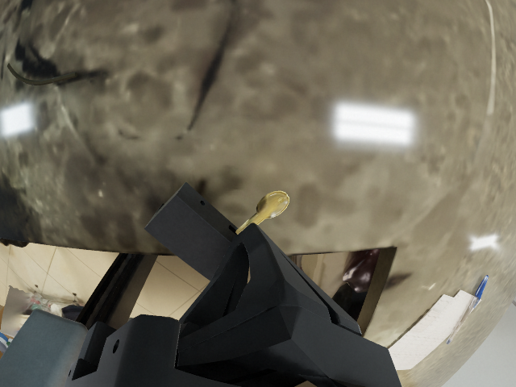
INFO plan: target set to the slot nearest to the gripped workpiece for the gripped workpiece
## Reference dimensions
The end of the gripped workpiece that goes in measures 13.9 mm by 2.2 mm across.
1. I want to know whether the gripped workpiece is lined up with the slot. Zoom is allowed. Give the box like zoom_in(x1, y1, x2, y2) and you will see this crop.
zoom_in(220, 170, 320, 270)
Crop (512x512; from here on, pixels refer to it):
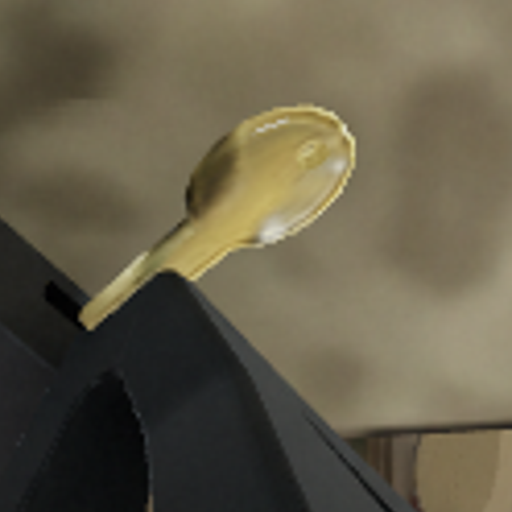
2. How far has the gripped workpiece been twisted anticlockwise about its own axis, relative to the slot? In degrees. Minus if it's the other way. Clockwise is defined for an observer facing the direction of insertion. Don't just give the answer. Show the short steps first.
Across its leading end, its midline runs from (94, 321) to (101, 337)
Matched to the slot, that would run from (98, 323) to (97, 334)
So it's rolled about 32° anticlockwise
Answer: +32
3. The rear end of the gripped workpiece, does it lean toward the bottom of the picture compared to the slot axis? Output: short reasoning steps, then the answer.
Leading end at (97, 329)
30 mm back along its center line: (303, 149)
If it were straight, that would be at (310, 182)
The difference has a component of 31.2 px toward the top of the picture
At about 10.17 px/mm, that's 31.2 / 10.17 = 3.1 mm
Its rear end leans asin(3.1 / 30) = 6° that way, so its leading end points toward the bottom of the picture
Answer: No
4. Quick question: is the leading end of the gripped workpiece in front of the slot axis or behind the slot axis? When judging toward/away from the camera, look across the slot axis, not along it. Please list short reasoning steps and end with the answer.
Leading end at (97, 329), slot at (92, 328)
Gap along the axis ≈ 4.0 mm
Pushed straight in, it lands at (72, 346)
Its miss has a component of 26.8 px toward the viewer
Scale that way ≈ 5.2 px/mm
Offset = 26.8 / 5.2 = 5.2 mm
Answer: In front
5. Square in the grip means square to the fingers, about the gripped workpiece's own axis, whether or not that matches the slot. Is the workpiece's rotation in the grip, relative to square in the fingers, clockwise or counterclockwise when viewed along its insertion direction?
Counterclockwise
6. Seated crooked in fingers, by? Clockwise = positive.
-26°
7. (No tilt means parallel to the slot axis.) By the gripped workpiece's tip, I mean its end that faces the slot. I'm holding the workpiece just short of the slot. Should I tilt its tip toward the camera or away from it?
Away from the camera.
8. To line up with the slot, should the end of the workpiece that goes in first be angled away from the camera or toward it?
away
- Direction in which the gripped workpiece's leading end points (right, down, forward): [-0.71, 0.65, 0.27]
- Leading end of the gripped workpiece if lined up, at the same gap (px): (117, 311)
